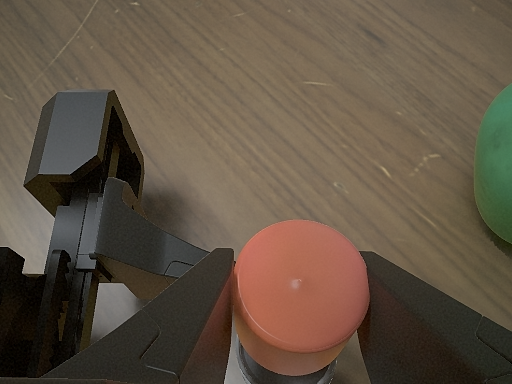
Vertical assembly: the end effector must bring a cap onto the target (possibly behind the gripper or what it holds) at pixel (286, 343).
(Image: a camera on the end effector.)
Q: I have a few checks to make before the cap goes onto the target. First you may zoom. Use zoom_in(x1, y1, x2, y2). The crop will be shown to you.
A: zoom_in(170, 184, 370, 384)
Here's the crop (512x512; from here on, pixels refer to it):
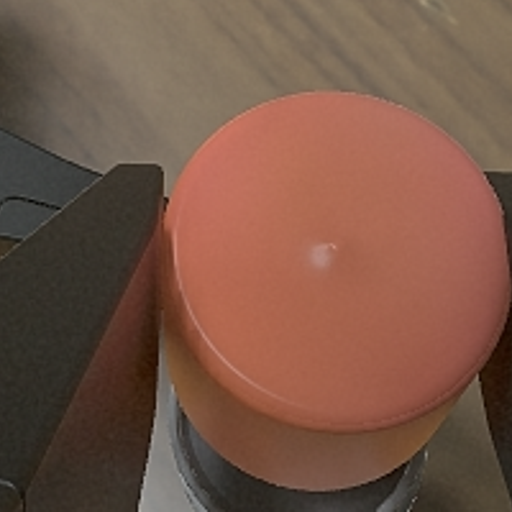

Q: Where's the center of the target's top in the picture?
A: (297, 408)

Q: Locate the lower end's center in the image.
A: (312, 335)

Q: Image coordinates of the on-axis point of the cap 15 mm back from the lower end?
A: (326, 285)

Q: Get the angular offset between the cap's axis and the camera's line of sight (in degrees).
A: 16 deg

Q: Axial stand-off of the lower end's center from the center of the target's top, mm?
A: Can't tell exactly from nearly end-on: about 2 to 15 mm. A side view would settle it.

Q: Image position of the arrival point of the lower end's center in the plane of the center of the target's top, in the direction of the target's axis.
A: (312, 344)

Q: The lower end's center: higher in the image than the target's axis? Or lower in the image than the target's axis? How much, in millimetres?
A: higher, 5.9 mm

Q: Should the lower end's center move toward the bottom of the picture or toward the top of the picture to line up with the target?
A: down

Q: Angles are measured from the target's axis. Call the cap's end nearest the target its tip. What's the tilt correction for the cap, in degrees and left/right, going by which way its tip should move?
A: 5° right

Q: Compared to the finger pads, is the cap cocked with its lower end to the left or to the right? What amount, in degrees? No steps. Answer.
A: right, 1 deg

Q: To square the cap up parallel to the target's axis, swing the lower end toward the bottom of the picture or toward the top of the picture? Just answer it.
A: up

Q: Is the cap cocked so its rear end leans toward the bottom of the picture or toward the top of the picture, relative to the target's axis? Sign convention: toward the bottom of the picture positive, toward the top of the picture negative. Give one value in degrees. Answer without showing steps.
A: -4
